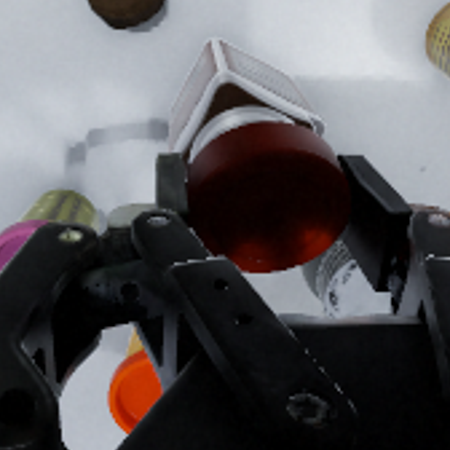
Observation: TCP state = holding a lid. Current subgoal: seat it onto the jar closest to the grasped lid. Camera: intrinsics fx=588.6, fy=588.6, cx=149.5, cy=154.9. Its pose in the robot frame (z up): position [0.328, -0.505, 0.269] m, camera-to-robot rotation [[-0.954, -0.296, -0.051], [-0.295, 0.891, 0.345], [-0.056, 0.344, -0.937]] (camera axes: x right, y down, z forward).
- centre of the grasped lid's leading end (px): (260, 185)
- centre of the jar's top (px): (254, 181)
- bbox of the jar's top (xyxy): [190, 120, 319, 238]
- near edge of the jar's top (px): (236, 122)
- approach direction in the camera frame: [0.06, -0.34, 0.94]
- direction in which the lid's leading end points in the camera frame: [-0.02, -0.59, 0.81]
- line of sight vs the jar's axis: 24°
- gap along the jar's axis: 7.7 mm
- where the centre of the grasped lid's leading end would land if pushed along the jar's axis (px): (257, 175)
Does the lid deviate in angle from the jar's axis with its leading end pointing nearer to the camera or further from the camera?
nearer
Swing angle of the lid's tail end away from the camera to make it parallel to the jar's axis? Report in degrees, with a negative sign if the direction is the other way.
-16
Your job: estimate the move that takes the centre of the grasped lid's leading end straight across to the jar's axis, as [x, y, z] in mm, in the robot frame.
[0.3, 2.2, 0.0]
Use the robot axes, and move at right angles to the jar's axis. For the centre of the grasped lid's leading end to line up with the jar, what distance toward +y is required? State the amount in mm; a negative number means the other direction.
2.2
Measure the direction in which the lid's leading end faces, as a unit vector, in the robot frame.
[0.15, -0.24, -0.96]
